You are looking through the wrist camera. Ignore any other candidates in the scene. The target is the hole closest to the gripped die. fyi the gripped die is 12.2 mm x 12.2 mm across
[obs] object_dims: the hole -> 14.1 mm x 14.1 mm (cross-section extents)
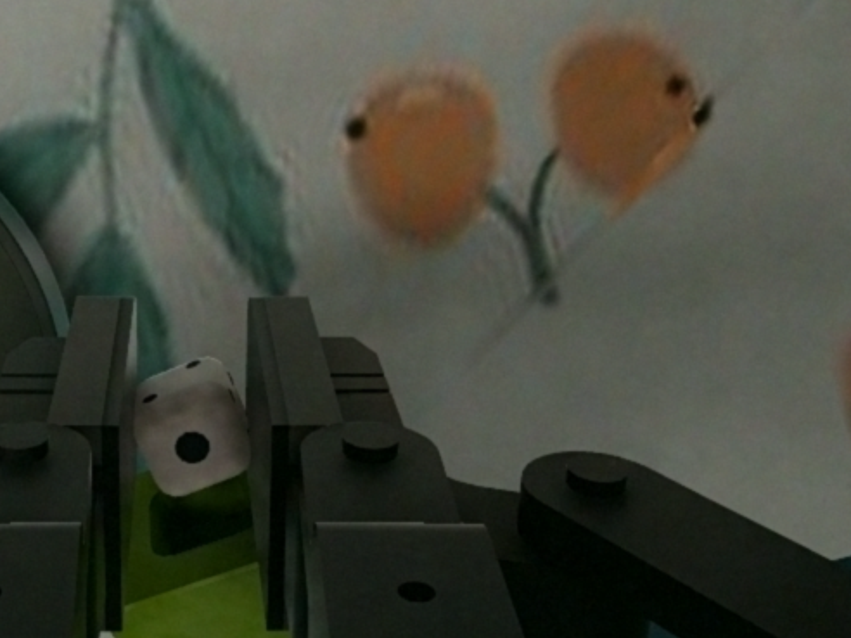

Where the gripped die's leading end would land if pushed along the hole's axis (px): [230, 510]
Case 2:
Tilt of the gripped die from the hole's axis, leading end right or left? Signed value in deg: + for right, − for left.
0
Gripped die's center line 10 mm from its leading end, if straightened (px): [181, 403]
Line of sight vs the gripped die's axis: 66°
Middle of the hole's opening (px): [203, 507]
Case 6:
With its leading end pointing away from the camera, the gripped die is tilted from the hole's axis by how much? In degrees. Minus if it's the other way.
-10
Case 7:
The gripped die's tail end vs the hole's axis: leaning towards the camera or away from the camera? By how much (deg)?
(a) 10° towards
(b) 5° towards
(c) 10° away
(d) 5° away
c
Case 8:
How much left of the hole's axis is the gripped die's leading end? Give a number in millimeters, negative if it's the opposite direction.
-2.9
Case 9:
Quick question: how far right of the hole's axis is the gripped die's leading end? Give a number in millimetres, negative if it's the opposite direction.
+2.9
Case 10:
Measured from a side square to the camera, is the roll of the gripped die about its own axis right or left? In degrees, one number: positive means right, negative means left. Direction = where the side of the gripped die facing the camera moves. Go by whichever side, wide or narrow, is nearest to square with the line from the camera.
-9
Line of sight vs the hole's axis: 55°
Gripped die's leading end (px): [212, 469]
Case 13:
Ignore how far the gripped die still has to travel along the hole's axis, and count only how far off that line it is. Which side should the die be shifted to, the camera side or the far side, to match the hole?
The far side, 2.8 mm.
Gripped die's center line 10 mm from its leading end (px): [179, 397]
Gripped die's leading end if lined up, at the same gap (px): [184, 467]
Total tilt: 10°
